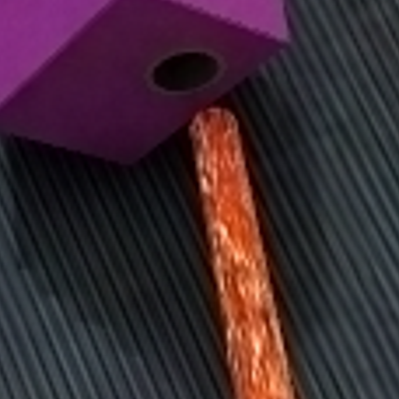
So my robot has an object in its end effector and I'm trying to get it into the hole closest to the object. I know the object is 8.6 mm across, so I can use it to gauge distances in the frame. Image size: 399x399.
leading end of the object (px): [213, 126]
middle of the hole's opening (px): [185, 72]
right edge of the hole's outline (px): [218, 65]
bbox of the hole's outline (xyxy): [152, 52, 218, 91]
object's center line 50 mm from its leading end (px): [245, 294]
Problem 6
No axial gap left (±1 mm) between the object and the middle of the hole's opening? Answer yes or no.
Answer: no
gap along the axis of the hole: 0.0089 m
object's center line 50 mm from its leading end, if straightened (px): [252, 377]
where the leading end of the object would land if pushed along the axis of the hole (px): [206, 84]
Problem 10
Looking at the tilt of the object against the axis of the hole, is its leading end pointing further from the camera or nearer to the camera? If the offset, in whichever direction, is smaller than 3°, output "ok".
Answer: further
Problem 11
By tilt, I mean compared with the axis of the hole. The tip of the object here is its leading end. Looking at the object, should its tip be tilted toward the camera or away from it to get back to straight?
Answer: toward
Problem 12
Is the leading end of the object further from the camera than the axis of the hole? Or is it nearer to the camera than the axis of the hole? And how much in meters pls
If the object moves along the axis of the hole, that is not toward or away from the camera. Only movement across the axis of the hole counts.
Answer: further, 0.0054 m
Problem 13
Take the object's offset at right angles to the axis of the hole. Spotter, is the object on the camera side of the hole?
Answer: No
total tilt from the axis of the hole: 28.1°
